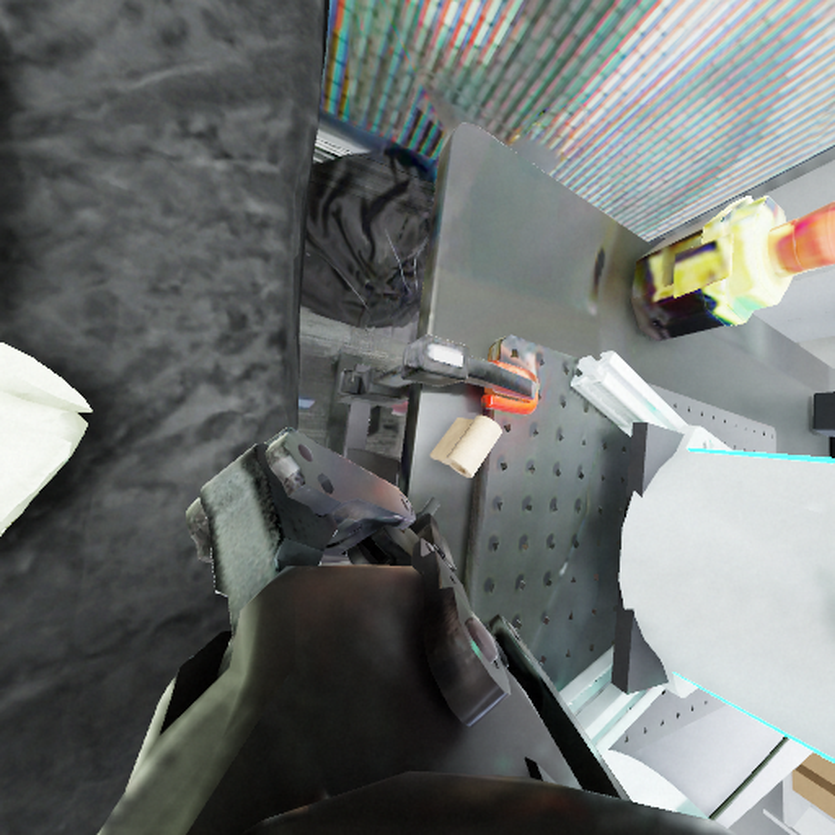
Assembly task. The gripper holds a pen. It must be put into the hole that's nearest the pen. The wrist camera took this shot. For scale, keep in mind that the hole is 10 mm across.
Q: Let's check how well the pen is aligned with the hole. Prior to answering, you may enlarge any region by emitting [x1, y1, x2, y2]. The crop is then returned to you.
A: [360, 410, 530, 580]
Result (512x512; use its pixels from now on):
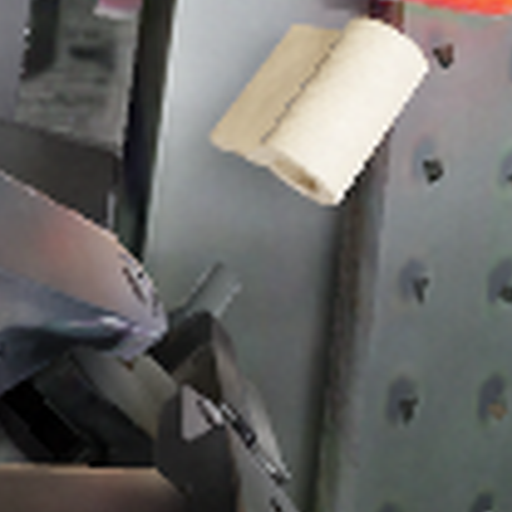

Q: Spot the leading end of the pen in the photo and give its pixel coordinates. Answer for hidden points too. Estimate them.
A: (228, 272)

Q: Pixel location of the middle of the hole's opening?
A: (295, 175)

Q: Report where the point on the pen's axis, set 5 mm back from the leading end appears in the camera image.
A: (211, 294)

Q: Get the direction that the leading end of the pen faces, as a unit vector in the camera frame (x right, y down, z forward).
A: [0.60, -0.66, 0.45]

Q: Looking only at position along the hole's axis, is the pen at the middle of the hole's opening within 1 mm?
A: No

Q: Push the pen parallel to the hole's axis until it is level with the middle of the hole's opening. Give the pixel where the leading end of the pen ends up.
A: (296, 176)

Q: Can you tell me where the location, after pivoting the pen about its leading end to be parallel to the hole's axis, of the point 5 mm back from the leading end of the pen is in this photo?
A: (211, 295)

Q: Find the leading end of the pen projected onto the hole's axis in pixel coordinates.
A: (227, 272)
